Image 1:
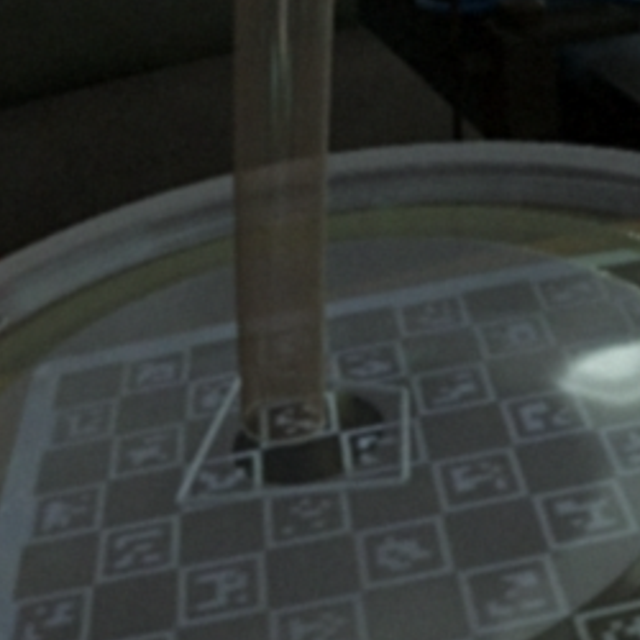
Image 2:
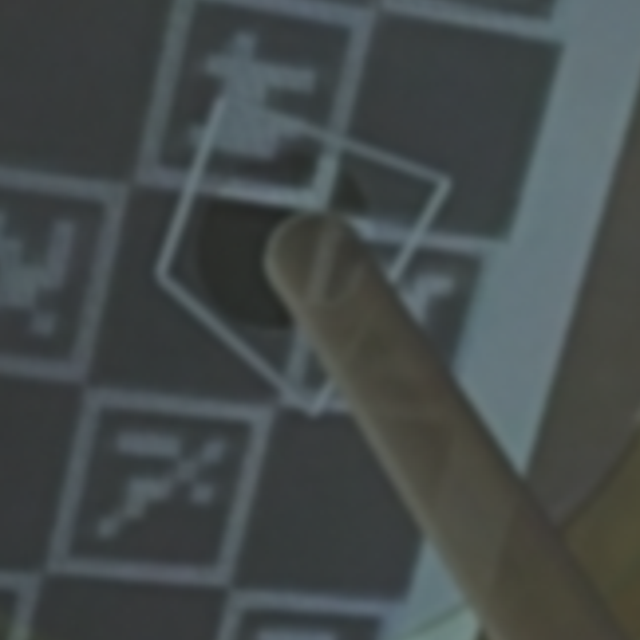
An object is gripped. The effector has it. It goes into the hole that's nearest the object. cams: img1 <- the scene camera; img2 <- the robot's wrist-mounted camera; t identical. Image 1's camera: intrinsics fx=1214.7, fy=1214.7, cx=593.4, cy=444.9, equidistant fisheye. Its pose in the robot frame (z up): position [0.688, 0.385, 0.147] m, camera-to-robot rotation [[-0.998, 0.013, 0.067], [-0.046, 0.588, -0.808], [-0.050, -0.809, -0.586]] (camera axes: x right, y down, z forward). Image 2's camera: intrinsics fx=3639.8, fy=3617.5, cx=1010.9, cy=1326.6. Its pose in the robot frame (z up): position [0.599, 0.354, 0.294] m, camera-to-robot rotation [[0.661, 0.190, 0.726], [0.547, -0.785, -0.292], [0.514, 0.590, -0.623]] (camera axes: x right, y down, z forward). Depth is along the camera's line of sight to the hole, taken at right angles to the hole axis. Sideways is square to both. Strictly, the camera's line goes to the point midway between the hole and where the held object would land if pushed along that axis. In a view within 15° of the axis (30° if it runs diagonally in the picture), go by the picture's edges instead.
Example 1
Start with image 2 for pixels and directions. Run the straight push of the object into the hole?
Not yet. Swing the object's rear end 5° to the right and 8° further from the camera, pivoting on its leading end. Then slide it straight in.
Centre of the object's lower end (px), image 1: (282, 421)
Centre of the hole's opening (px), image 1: (284, 429)
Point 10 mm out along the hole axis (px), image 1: (256, 305)
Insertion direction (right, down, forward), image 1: [0.05, 0.81, 0.59]
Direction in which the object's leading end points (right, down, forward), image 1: [-0.12, 0.83, 0.55]
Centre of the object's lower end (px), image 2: (316, 258)
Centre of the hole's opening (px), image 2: (311, 256)
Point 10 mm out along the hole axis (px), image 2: (379, 326)
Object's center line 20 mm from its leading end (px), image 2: (401, 393)
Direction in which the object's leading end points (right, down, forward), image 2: [-0.37, -0.58, 0.72]
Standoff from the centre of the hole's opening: 0.7 mm
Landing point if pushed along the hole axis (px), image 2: (311, 253)
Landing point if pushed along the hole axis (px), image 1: (284, 430)
